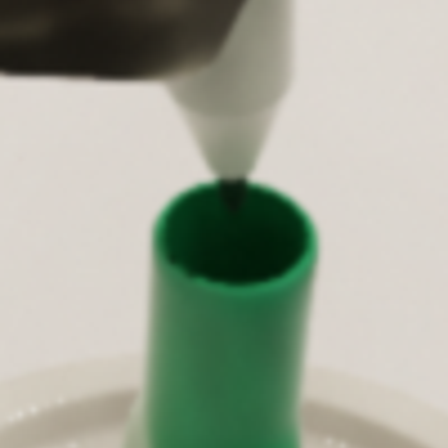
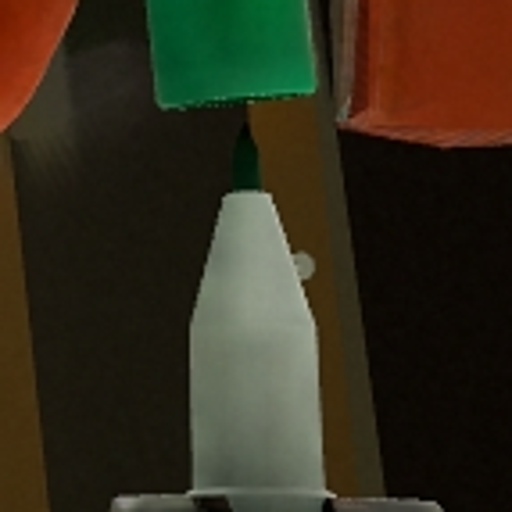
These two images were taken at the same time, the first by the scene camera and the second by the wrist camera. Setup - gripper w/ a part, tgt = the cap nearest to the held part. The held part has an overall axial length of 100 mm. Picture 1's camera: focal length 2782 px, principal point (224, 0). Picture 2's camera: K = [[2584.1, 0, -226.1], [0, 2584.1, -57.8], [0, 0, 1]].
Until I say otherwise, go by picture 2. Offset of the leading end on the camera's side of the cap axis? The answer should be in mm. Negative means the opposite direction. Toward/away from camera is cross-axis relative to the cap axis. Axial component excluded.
0.1
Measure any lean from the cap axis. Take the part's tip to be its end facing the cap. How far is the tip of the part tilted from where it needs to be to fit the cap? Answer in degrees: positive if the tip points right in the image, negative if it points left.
+4°
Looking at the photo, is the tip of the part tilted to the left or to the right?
To the right.
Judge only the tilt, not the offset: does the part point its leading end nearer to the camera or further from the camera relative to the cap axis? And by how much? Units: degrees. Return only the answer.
Further, 8°
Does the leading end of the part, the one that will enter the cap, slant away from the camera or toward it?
away
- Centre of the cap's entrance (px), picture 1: (235, 233)
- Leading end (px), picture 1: (233, 214)
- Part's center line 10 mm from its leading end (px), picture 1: (229, 110)
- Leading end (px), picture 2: (244, 121)
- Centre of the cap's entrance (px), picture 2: (237, 100)
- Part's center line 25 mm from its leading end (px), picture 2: (258, 497)
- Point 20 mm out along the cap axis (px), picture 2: (270, 397)
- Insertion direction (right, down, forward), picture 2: [-0.09, -0.99, 0.12]
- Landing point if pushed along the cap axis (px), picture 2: (242, 100)
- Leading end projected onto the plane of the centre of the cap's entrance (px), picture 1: (232, 231)
